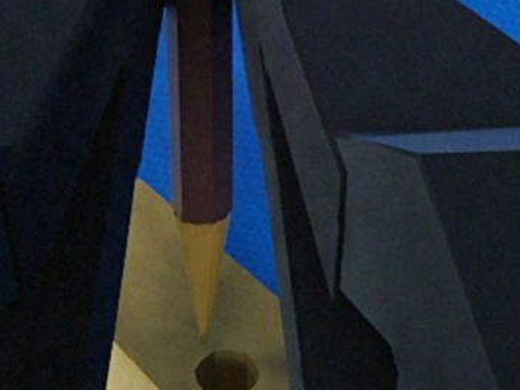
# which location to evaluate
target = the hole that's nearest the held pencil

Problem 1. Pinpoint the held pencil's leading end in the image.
(204, 344)
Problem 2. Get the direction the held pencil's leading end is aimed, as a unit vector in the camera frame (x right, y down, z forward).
[-0.01, 0.90, 0.43]
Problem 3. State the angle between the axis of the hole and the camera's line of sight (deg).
43°
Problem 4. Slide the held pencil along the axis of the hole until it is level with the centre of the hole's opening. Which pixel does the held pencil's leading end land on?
(204, 360)
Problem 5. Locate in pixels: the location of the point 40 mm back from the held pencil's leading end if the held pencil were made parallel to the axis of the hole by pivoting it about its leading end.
(197, 68)
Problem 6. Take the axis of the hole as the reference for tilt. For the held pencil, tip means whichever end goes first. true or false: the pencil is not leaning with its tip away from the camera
true
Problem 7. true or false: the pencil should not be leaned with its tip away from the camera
false
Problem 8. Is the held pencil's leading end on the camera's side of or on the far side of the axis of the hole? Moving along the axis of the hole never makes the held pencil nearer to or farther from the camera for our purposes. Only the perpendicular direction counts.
Far side
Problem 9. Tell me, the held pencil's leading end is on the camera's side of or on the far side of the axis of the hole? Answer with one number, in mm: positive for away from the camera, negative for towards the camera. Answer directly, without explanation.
2.2
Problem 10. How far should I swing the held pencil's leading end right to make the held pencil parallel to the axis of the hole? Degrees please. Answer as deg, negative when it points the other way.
0
